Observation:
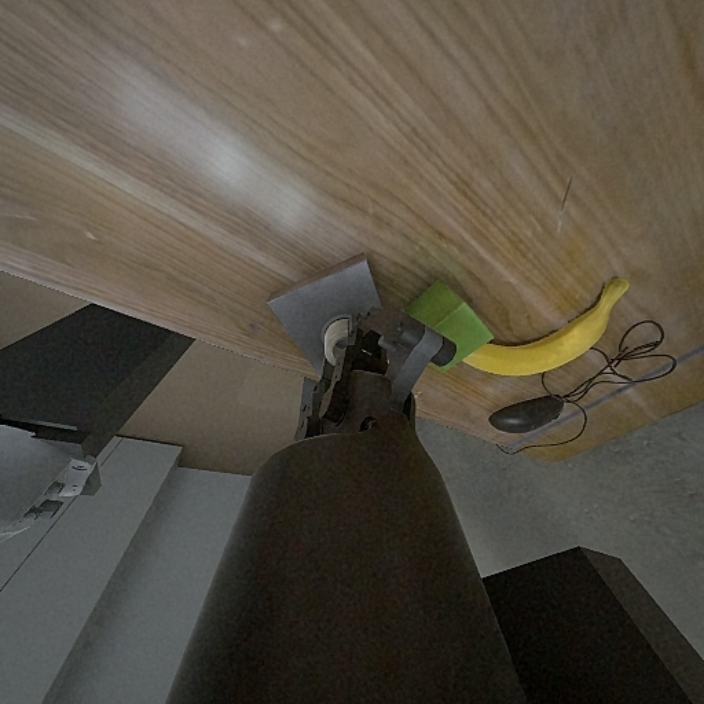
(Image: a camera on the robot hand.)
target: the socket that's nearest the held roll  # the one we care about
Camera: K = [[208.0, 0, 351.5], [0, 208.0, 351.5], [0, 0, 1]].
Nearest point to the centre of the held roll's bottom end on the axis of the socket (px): (346, 339)
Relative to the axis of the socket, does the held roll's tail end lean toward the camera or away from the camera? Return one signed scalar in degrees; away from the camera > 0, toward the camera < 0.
-5
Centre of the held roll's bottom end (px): (345, 337)
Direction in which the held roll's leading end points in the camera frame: [-0.09, -0.56, 0.82]
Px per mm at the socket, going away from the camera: 0.8
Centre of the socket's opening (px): (345, 336)
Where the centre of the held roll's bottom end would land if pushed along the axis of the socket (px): (345, 334)
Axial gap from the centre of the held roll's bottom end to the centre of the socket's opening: 5.6 mm
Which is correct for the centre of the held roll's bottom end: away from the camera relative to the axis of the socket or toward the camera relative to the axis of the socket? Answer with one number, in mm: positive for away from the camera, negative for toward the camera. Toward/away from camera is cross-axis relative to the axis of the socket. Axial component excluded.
-1.9
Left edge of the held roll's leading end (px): (325, 340)
